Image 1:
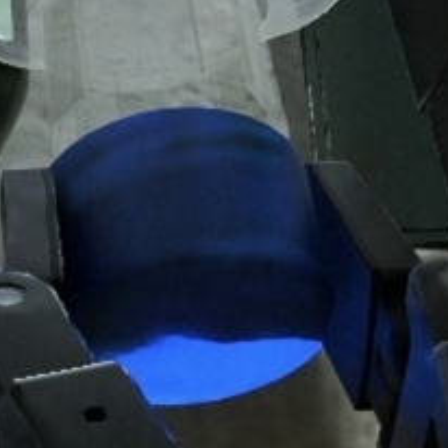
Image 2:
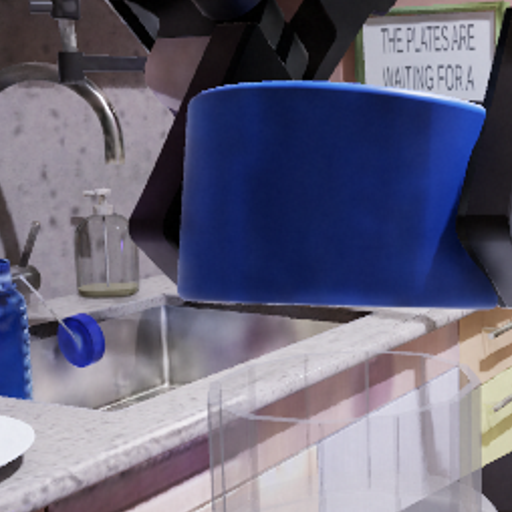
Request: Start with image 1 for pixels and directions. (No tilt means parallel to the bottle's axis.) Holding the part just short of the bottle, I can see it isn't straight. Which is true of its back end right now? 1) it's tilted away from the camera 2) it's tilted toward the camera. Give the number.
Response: 2
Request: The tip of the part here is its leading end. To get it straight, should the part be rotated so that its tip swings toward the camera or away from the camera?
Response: Toward the camera
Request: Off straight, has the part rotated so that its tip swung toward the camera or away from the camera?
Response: Away from the camera
